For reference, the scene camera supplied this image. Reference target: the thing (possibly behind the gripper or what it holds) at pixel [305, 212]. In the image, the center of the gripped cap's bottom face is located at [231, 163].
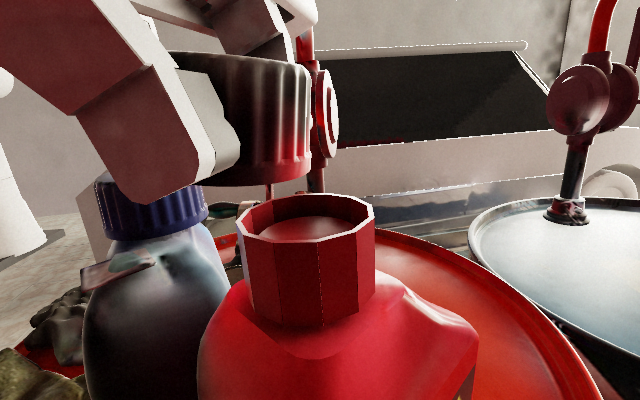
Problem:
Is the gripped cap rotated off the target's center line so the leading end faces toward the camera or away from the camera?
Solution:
away

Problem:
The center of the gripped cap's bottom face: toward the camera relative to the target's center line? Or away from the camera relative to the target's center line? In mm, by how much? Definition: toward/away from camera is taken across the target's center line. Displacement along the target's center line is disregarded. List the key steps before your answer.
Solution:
Leading end at [231, 163], target at [305, 212]
Gap along the axis ≈ 14.7 mm
Pushed straight on, it lands at [239, 212]
Its miss has a component of 9.1 px away from the camera
Scale that way ≈ 1.15 px/mm
Offset = 9.1 / 1.15 = 7.9 mm
=> 7.9 mm away

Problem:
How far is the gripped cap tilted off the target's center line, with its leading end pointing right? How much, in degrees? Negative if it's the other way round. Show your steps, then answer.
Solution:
Leading end at [231, 163]
20 mm back along its center line: [229, 87]
If it were straight, that would be at [219, 87]
The difference has a component of 10.0 px right
At about 3.95 px/mm, that's 10.0 / 3.95 = 2.5 mm
Its rear end leans asin(2.5 / 20) = 7° that way, so its leading end points left
=> -7

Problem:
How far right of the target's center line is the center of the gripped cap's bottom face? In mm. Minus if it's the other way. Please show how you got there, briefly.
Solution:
Leading end at [231, 163], target at [305, 212]
Gap along the axis ≈ 14.7 mm
Pushed straight on, it lands at [239, 212]
Its miss has a component of 65.7 px left
Scale that way ≈ 3.51 px/mm
Offset = 65.7 / 3.51 = 18.7 mm
=> -18.7
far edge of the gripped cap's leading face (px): [236, 148]
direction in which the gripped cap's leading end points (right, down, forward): [-0.07, 0.94, 0.33]
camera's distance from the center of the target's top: 8.8 cm
